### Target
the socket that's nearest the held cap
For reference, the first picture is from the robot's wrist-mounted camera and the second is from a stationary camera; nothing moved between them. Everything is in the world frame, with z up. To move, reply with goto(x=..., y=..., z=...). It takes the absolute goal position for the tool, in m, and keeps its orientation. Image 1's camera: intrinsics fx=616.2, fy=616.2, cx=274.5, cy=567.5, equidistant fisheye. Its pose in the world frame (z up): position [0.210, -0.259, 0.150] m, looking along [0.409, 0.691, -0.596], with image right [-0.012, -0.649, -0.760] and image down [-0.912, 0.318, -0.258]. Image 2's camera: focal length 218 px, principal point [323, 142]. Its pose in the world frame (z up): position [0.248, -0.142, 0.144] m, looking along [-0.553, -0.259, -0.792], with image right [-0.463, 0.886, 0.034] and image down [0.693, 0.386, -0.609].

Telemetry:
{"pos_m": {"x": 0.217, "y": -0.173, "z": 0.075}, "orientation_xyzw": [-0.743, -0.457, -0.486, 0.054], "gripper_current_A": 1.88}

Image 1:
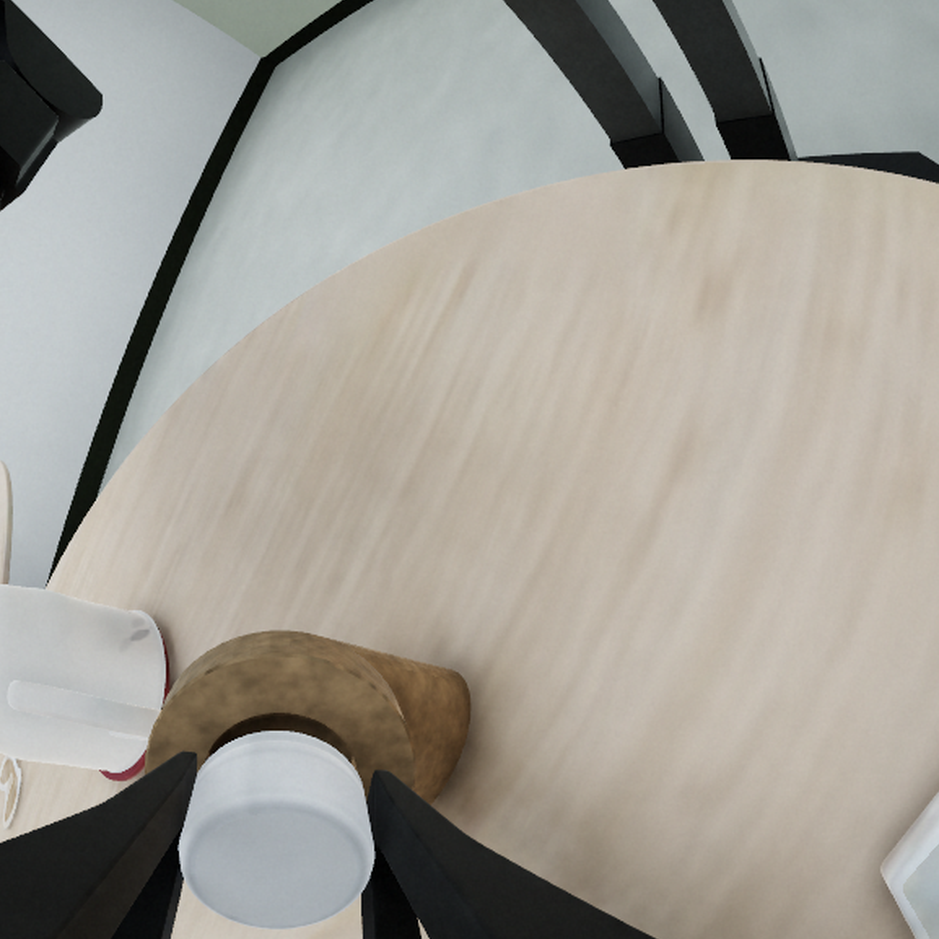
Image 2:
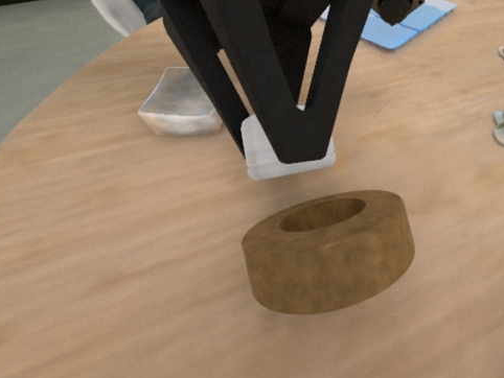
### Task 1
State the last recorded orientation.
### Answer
[-0.743, -0.457, -0.486, 0.054]
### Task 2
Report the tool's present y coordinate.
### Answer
-0.173
